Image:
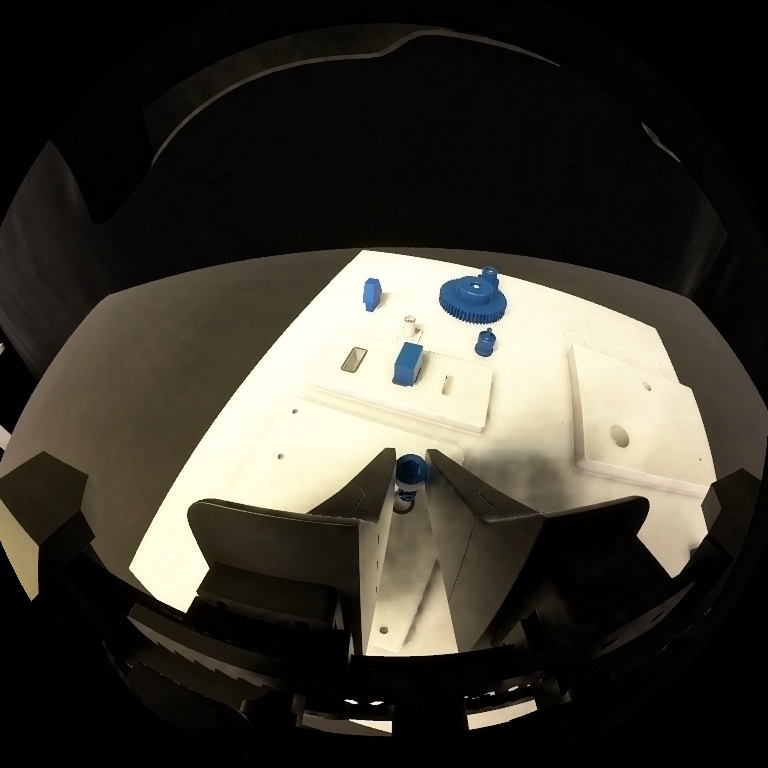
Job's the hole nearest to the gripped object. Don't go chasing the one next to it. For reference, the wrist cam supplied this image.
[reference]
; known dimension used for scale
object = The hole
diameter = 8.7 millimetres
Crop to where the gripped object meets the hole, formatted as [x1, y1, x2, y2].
[340, 440, 440, 540]
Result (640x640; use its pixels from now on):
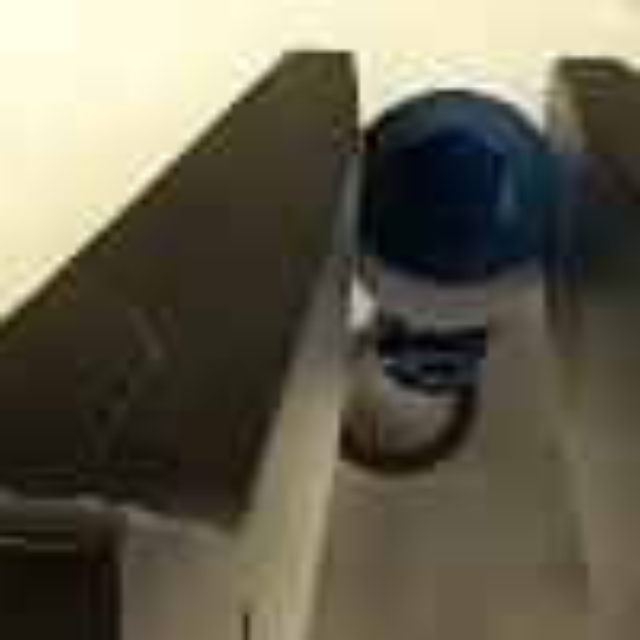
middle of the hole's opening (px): (395, 397)
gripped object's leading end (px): (430, 339)
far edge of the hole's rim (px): (403, 342)
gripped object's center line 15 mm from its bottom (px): (441, 265)
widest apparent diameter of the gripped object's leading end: 117 px
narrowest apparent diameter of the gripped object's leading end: 107 px
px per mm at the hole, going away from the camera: 12.4
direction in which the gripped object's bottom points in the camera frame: [0.02, 0.65, 0.76]
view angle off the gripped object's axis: 19 deg
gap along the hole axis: 10.9 mm
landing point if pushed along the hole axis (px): (423, 381)
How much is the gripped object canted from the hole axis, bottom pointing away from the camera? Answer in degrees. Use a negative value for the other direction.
-1
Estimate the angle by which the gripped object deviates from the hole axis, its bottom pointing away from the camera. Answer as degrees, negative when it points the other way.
-1
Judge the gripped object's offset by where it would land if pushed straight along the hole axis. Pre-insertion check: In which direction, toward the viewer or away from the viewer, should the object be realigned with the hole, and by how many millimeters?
Toward the viewer, 1.5 mm
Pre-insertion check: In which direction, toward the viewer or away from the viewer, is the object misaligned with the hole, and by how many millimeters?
Away from the viewer, 1.5 mm
